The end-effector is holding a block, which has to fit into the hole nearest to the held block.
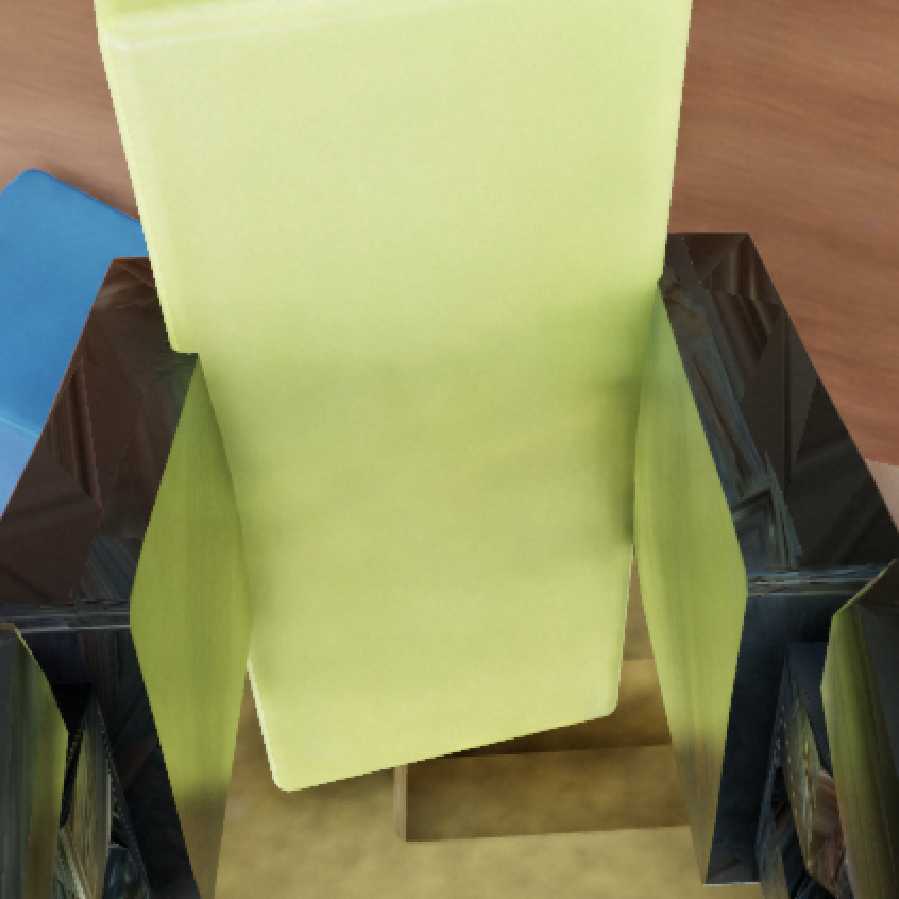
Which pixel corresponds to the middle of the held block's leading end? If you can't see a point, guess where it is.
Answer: (432, 690)
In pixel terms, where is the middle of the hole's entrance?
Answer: (573, 743)
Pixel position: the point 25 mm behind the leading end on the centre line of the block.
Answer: (417, 464)
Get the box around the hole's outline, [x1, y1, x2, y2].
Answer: [393, 654, 774, 843]
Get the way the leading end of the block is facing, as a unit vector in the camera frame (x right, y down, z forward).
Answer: [0.02, 0.70, 0.72]
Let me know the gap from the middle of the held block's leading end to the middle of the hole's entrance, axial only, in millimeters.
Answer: 8.4 mm
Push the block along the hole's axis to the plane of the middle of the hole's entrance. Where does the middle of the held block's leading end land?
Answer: (437, 748)
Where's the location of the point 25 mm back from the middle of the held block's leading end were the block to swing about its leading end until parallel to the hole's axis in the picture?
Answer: (412, 469)
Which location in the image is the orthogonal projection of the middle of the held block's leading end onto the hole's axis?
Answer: (575, 684)
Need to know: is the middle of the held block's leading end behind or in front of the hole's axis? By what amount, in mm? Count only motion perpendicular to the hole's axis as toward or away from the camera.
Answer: in front, 0.3 mm
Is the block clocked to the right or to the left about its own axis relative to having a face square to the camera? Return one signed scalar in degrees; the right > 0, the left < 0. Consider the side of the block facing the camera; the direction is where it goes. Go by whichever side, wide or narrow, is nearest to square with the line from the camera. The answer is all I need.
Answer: +12
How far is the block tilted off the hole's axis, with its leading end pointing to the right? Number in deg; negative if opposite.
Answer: -1
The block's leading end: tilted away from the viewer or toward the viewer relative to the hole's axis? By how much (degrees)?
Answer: toward, 1°
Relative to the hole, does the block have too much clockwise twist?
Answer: No.
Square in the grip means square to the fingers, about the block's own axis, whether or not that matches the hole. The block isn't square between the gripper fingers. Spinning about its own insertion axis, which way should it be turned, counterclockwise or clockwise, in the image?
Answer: clockwise
